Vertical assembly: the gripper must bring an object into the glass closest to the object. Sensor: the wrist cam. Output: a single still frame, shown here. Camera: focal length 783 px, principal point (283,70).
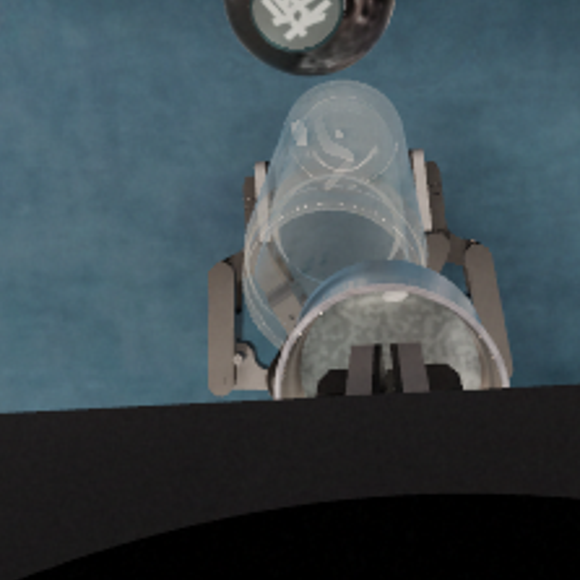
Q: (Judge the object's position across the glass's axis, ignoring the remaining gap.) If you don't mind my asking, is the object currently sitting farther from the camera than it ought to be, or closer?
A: closer
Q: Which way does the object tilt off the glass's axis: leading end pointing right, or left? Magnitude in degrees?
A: 1° right
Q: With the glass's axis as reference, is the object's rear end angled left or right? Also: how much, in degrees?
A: 1° left
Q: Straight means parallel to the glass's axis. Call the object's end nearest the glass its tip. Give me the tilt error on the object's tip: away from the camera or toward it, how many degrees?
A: Away from the camera, 6°
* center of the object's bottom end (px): (388,353)
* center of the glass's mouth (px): (332,285)
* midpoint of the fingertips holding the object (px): (390,400)
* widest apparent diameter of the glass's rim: 161 px
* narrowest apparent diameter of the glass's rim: 146 px
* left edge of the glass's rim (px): (252,282)
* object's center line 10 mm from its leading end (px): (389,373)
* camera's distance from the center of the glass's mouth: 27.5 cm
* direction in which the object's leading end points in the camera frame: [0.11, -0.09, 0.99]
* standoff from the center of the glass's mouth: 0.0706 m
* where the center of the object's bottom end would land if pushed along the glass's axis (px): (381,237)
